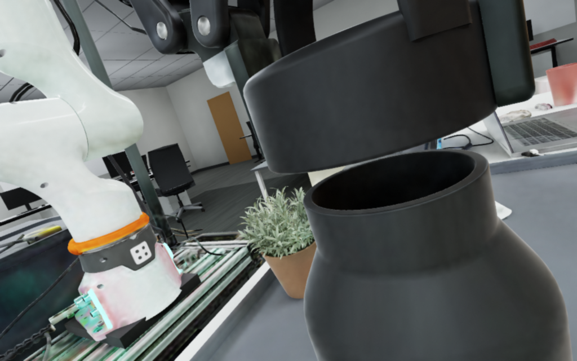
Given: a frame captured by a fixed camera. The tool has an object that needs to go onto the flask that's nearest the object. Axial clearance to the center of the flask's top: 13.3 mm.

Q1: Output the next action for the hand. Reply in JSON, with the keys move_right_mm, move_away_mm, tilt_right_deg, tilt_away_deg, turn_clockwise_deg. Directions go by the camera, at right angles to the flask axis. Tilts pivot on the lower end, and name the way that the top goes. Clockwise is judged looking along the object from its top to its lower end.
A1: {"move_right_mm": 1.4, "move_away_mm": 3.2, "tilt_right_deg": 1, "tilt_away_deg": 0, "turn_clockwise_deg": 0}
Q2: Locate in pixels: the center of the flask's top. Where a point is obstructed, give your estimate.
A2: (385, 176)
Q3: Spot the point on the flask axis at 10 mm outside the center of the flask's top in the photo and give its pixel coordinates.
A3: (377, 144)
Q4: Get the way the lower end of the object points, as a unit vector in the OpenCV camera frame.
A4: [0.31, 0.93, 0.21]
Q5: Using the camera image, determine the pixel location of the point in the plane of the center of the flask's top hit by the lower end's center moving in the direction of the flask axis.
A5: (381, 180)
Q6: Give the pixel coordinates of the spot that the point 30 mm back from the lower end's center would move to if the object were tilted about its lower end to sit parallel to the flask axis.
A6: (342, 26)
